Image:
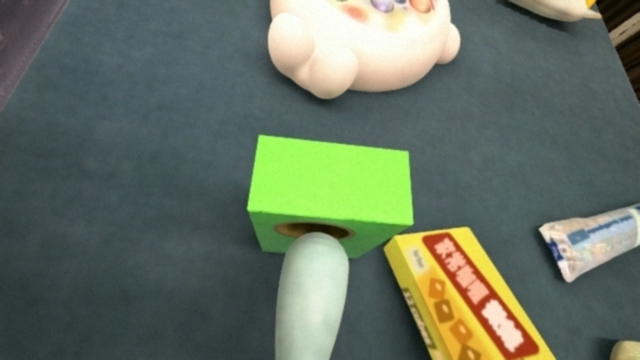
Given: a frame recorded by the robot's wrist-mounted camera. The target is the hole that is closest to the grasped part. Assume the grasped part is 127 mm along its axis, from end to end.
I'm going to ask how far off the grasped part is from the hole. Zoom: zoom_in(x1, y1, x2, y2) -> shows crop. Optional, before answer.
zoom_in(190, 130, 420, 360)
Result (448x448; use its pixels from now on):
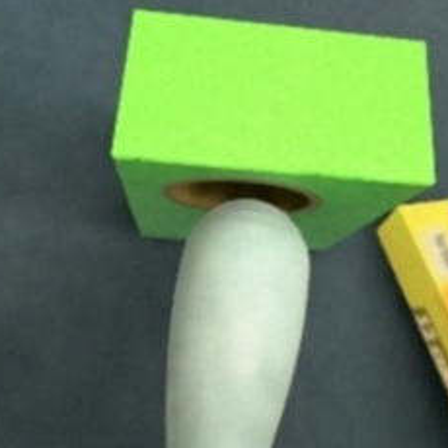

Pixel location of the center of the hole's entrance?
[242, 198]

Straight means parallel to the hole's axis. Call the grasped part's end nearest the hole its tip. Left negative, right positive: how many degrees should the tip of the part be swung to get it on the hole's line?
-5.6°

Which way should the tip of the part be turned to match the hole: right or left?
Left

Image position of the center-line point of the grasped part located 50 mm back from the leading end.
[221, 415]

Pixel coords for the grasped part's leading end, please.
[255, 202]

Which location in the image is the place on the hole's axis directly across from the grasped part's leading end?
[242, 201]

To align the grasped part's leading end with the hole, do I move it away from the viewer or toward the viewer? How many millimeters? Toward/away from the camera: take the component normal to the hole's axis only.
Can't tell exactly from this view: probably between 6.0 mm toward and 4.0 mm away. I'd look again from closer, or from another side.

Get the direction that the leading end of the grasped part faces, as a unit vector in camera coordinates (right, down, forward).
[0.15, -0.85, 0.51]

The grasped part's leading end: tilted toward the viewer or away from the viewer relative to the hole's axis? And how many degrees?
away, 7.9°

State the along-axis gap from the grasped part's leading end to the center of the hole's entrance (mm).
0.7 mm

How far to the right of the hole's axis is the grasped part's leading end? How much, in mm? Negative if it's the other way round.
3.5

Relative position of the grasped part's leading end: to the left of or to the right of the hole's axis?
right

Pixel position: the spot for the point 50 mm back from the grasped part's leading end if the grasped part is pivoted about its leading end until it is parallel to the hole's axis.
[243, 416]

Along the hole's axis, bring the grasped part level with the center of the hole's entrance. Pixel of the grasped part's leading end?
[255, 199]

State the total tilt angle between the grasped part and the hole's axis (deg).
9.7°
